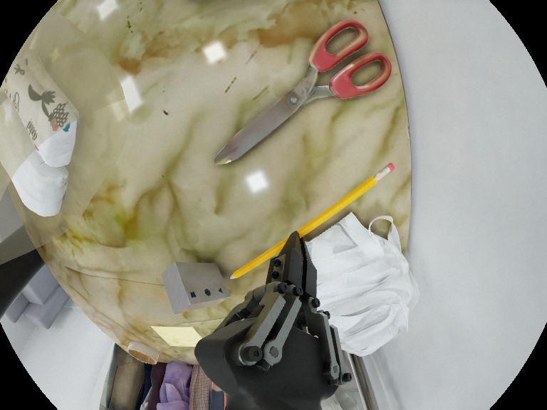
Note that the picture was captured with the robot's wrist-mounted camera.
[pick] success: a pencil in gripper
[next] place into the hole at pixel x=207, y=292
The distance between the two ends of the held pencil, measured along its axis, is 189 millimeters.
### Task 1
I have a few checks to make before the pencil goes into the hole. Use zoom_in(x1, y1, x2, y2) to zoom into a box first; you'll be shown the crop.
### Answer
zoom_in(180, 240, 280, 340)
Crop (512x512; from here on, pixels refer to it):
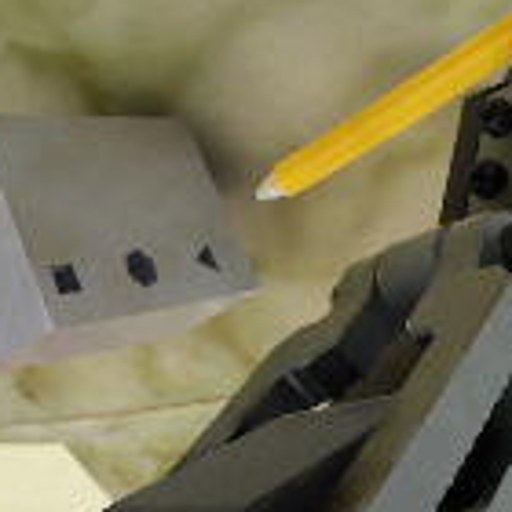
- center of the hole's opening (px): (141,268)
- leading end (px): (253,198)
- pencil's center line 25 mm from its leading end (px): (333,150)
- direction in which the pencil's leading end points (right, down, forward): [-0.74, 0.58, 0.35]
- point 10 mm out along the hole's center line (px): (170,250)
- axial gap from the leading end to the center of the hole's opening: 28 mm
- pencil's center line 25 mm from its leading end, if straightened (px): (340,143)
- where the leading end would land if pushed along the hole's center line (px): (166,253)
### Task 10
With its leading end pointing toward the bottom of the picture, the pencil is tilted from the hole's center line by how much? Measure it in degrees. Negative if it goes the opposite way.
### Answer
-1
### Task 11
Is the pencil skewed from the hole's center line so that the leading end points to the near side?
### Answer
no
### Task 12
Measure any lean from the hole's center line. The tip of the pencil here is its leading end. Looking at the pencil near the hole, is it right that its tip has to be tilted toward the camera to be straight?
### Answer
Yes
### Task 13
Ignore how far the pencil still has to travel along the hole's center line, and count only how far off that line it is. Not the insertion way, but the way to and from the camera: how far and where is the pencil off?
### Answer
10 mm too far from the camera
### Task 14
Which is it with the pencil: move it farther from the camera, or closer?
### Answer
Move it closer to the camera, 10 mm.
